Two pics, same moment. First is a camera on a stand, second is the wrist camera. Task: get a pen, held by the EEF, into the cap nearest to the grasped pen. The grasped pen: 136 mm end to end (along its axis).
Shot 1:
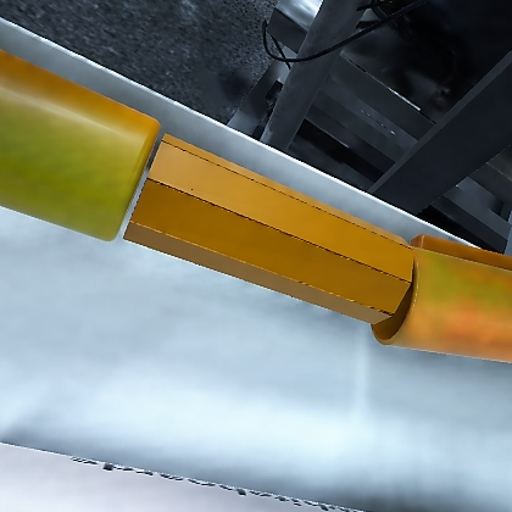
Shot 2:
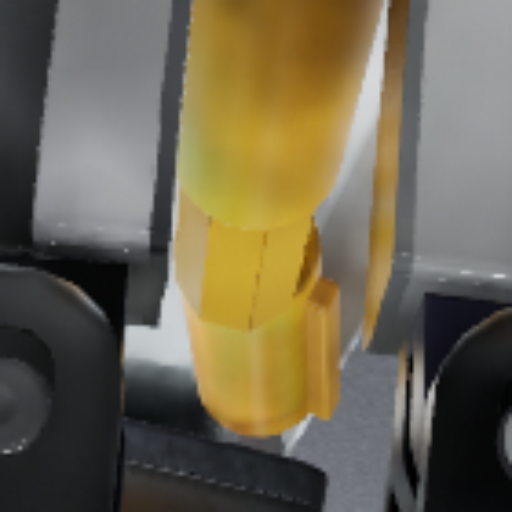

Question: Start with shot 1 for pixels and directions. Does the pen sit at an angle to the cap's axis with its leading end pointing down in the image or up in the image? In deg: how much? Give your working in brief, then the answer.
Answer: Leading end at [387, 280]
30 mm back along its center line: [189, 203]
If it were straight, that would be at [178, 235]
The difference has a component of 33.5 px up in the image
At about 7.89 px/mm, that's 33.5 / 7.89 = 4.2 mm
Its rear end leans asin(4.2 / 30) = 8° that way, so its leading end points down in the image
Final answer: down, 8 degrees
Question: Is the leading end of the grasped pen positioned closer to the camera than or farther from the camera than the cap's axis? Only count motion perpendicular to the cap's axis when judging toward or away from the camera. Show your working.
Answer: Shot 1: leading end at [387, 280], cap at [390, 294]
Shot 2: leading end at [238, 270], cap at [246, 245]
Let g be the gap along the axis, d the offset away from shot 1's camera, and s the offset downward in shot 1
s ≈ -1.9 mm
In shot 1 it looks 0.8 mm out along the axis: 0.91 g + 0.42 d + 0.01 s = 0.8
In shot 2 it looks -1.0 mm across the axis (right is positive): 0.66 d - 0.75 s = -1.0
Solving: g = 2.6 mm, d = -3.7 mm
Final answer: closer
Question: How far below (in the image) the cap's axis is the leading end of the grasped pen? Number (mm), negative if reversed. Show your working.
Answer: Leading end at [387, 280], cap at [390, 294]
Gap along the axis ≈ 2.7 mm
Pushed straight in, it lands at [403, 284]
Its miss has a component of 12.5 px up in the image
Scale that way ≈ 6.42 px/mm
Offset = 12.5 / 6.42 = 1.9 mm
Final answer: -1.9
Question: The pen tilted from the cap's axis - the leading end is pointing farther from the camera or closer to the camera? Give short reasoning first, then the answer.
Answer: If it were straight, the pen would be seen about 66° from end-on
It's seen about 63° from end-on
Its rear end leans 66 - 63 = 3° closer to the camera, so its leading end points farther from the camera
Final answer: farther
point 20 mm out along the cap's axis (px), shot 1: [267, 268]
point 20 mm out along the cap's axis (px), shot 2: [240, 158]
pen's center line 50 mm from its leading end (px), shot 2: [264, 90]
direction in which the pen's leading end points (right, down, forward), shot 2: [-0.03, 0.39, 0.92]
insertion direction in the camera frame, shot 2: [0.05, 0.51, 0.86]
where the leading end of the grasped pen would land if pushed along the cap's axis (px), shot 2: [239, 280]
